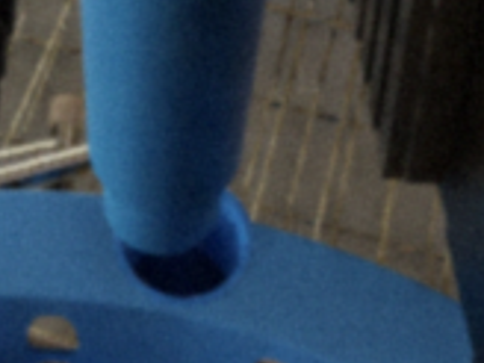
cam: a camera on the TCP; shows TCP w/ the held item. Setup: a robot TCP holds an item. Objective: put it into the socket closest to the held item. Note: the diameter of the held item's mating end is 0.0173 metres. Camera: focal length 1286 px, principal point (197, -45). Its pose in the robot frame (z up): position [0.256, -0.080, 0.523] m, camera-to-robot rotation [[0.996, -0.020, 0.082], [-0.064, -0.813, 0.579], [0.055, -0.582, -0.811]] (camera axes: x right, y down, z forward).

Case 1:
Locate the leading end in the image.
(162, 202)

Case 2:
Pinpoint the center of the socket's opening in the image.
(184, 237)

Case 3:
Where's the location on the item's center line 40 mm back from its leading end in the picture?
(170, 59)

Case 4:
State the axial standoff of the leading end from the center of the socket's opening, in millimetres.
16 mm

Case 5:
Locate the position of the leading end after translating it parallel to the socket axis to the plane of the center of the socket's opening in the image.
(158, 246)

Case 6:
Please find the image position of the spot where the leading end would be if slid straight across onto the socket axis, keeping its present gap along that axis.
(189, 193)

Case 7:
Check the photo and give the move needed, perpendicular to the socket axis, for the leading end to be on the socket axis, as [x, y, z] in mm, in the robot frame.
[4.1, 1.3, 0.0]

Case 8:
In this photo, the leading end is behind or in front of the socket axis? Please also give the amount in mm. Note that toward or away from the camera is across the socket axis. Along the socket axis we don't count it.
in front, 2 mm

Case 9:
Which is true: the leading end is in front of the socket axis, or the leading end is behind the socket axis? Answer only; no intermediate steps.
in front

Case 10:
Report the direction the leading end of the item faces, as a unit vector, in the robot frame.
[0.01, -0.02, -1.00]
